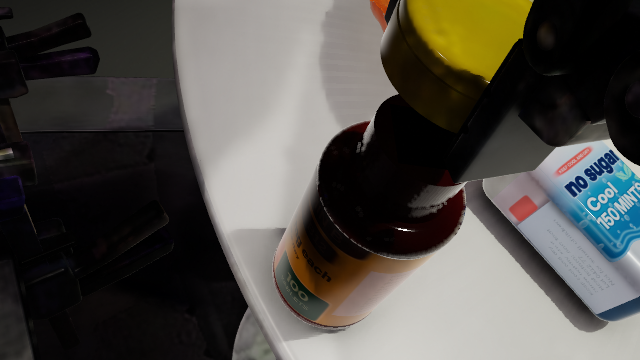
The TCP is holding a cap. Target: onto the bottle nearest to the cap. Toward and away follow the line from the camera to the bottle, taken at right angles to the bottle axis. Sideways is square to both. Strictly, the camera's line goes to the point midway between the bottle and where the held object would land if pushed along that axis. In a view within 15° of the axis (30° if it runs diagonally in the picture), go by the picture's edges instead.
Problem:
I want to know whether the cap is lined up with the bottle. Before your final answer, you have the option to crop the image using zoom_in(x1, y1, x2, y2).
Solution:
zoom_in(290, 0, 620, 330)
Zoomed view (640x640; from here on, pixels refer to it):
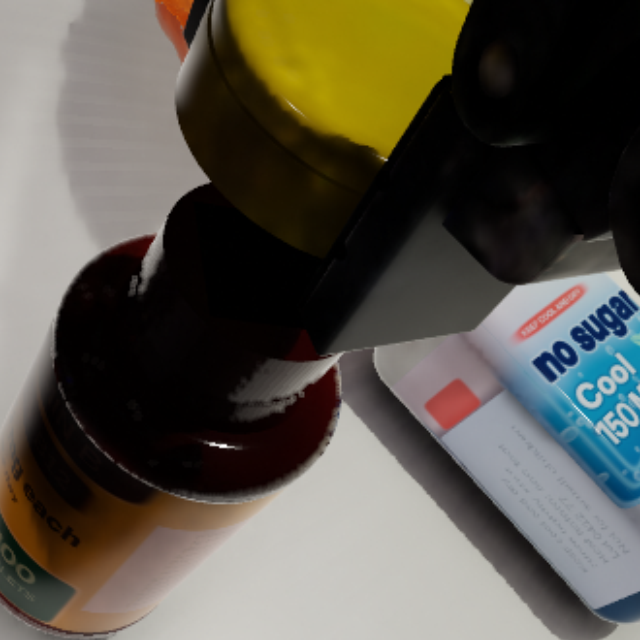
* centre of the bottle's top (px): [268, 265]
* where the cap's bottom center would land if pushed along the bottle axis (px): [240, 260]
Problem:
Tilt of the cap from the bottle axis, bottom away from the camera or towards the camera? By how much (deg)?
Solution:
towards, 1°
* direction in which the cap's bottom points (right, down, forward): [-0.29, 0.53, 0.80]
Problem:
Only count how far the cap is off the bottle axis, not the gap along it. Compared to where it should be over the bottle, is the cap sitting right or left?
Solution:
left
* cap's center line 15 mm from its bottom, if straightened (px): [390, 45]
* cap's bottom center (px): [324, 140]
